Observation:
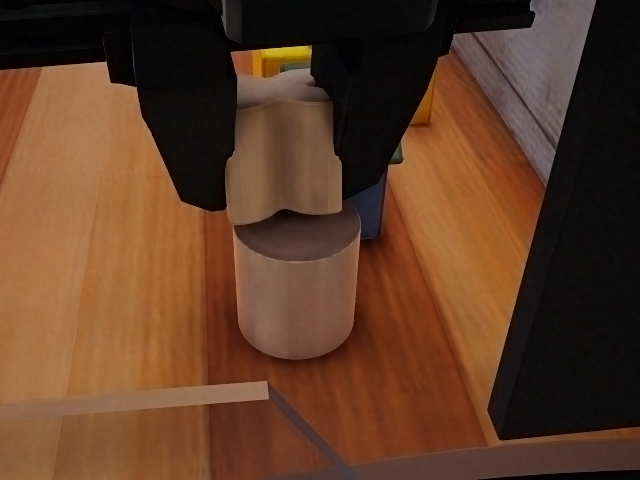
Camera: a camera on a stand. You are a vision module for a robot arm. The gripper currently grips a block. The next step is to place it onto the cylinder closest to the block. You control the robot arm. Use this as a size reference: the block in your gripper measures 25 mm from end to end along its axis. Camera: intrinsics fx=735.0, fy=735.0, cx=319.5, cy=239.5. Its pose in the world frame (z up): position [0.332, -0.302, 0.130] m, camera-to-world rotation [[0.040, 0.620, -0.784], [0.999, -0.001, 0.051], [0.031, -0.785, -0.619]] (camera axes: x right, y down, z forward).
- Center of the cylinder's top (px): x=297, y=220
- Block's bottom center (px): x=278, y=196
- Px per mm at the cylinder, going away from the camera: 2.7
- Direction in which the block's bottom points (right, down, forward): [0.02, 0.88, 0.48]
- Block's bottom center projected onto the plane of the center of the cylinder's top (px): x=278, y=209
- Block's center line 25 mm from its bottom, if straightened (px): x=277, y=95
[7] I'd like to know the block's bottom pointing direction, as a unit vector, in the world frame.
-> [0.17, 0.04, -0.99]
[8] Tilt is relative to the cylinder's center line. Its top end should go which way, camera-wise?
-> Toward the camera.
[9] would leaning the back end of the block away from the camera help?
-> no
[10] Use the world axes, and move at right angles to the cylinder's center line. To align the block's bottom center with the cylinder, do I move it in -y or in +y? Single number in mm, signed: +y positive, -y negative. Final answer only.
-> 4.2
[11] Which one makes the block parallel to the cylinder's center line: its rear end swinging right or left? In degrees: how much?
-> Right, 2°
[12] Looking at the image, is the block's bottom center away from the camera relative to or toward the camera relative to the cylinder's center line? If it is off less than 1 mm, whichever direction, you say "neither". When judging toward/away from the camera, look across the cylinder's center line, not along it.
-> Away
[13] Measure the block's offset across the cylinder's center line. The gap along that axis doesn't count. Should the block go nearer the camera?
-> Yes
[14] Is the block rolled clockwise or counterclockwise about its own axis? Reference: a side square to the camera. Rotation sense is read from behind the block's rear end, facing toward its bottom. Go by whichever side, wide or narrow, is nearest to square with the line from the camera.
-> Counterclockwise
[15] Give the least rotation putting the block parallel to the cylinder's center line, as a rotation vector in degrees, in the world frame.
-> [-2, 10, 0]
